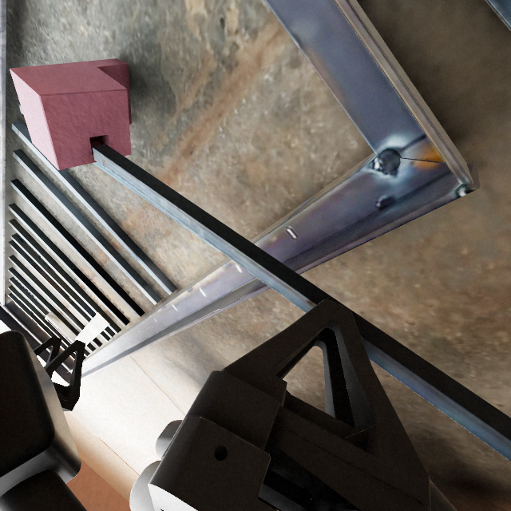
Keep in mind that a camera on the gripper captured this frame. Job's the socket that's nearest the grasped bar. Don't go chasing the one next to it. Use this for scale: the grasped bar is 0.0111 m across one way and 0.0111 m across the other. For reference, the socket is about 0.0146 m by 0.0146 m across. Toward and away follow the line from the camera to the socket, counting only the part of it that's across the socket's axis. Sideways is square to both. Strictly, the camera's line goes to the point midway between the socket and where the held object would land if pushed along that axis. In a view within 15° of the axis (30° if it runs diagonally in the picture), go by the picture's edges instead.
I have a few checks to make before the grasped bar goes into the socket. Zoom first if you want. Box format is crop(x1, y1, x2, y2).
crop(30, 110, 130, 210)
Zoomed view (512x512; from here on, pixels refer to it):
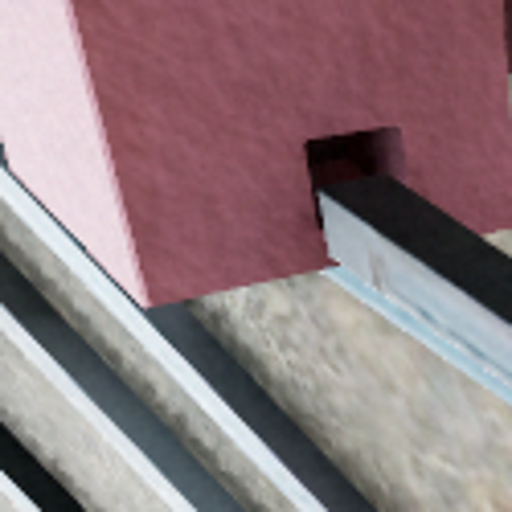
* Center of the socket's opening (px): (359, 178)
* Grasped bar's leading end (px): (357, 213)
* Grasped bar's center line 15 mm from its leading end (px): (418, 256)
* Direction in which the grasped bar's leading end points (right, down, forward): [-0.77, -0.53, 0.35]
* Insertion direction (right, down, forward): [-0.71, -0.60, 0.36]
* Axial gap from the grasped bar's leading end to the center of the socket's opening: 7 mm
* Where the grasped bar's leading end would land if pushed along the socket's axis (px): (332, 191)
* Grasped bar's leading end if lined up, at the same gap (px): (385, 201)
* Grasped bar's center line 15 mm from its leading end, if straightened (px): (412, 263)
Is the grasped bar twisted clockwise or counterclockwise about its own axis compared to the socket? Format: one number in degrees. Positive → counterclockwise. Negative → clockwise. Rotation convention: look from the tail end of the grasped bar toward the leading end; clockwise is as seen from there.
-0.1
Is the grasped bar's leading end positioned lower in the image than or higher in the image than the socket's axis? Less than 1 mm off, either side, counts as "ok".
Lower
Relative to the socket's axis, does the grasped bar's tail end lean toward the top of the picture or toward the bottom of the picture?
Up
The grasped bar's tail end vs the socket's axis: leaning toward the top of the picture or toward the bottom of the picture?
Up
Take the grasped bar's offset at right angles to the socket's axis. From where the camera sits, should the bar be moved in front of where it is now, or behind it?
behind
